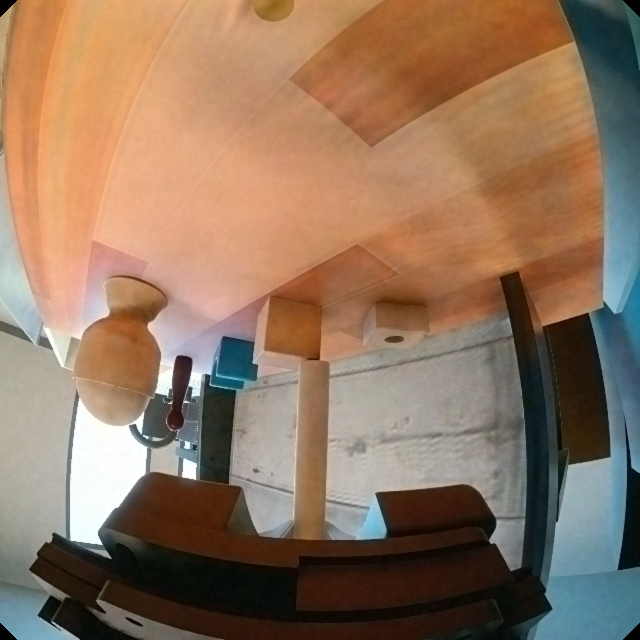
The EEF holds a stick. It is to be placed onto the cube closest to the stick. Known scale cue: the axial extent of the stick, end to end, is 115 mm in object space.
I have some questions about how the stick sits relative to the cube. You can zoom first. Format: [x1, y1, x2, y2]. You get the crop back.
[210, 310, 420, 520]
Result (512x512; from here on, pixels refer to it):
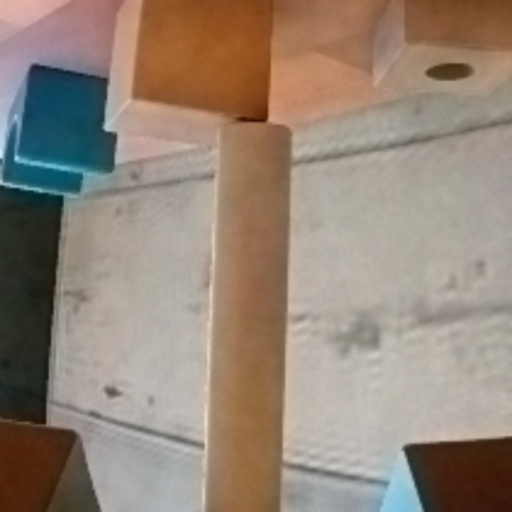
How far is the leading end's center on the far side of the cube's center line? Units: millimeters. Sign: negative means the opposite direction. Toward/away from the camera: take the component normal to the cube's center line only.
-6.1
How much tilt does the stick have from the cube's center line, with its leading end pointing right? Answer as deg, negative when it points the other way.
-1.3
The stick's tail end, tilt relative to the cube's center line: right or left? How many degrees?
Right, 1.3 degrees
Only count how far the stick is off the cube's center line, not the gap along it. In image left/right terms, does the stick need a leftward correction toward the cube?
Yes
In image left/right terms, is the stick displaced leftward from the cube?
No
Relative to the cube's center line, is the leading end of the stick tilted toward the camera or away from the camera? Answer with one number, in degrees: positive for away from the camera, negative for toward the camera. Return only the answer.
-3.6
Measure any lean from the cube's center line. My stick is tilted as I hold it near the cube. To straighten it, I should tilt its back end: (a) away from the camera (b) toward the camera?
b
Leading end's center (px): (255, 128)
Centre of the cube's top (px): (181, 127)
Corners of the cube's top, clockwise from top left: (130, 99), (270, 121), (222, 149), (102, 131)
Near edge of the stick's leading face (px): (257, 121)
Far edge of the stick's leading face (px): (253, 135)
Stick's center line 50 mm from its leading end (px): (249, 371)
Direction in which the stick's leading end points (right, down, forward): [0.02, -0.94, 0.34]
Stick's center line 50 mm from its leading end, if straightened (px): (244, 372)
